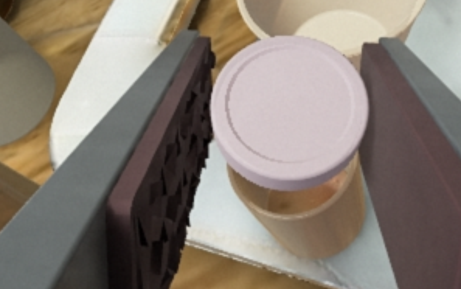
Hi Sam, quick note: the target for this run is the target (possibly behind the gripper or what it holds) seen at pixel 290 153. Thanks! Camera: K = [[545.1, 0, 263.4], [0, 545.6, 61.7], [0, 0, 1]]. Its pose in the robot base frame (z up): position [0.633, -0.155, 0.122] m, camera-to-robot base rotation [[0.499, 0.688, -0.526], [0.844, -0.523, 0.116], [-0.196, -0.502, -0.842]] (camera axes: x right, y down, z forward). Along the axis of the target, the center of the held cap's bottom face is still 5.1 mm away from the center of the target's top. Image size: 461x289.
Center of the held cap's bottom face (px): (288, 116)
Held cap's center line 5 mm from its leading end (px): (289, 103)
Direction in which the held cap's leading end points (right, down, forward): [0.00, 0.48, 0.88]
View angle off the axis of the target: 23 deg
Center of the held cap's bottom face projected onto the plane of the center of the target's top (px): (293, 129)

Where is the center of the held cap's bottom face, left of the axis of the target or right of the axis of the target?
Right

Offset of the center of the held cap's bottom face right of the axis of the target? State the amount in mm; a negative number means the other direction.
+1.8

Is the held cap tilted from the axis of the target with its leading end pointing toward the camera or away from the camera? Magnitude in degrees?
Away, 6 deg

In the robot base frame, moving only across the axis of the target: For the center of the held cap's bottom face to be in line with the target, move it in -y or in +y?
-y

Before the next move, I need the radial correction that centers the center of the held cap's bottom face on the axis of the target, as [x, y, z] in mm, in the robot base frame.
[3.2, -2.5, 0.0]

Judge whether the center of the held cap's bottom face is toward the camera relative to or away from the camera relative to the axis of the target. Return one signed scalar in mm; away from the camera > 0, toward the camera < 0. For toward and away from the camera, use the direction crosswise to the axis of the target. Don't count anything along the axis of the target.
+3.6

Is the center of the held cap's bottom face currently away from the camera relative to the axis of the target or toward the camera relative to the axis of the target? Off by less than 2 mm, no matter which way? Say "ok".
Away
